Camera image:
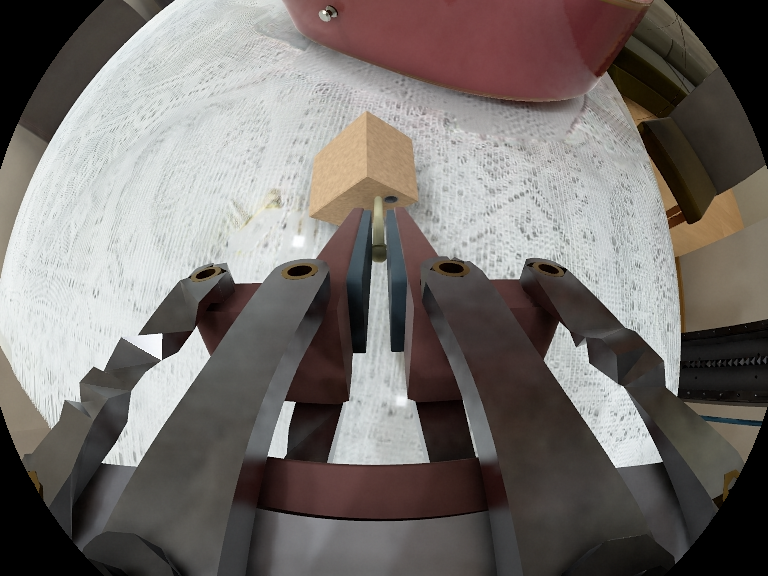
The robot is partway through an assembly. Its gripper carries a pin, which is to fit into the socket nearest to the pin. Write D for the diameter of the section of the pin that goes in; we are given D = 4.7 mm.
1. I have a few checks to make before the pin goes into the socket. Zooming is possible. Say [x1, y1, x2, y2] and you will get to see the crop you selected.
[330, 180, 430, 280]
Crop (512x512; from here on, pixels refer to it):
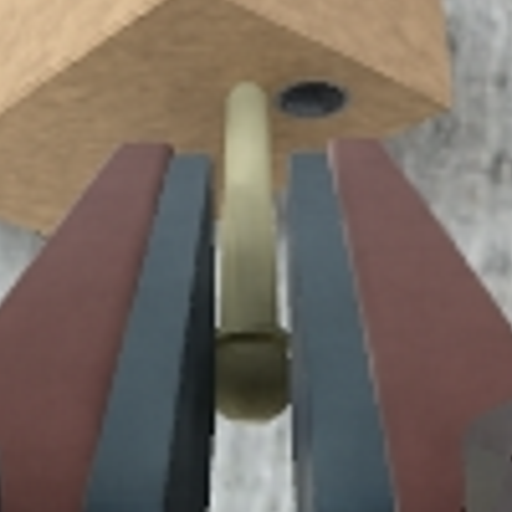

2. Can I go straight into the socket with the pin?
No. Shift the pin 5.6 mm right and 2.7 mm to the far side. Then push it straight in.
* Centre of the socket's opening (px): [312, 100]
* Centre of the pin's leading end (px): [247, 89]
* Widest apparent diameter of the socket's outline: 67 px
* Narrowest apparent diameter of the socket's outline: 32 px
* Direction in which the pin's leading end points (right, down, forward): [-0.02, -0.98, 0.22]
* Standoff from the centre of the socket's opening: 0.2 mm
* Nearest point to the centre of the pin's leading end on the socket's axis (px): [312, 102]
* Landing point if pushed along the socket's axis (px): [247, 87]
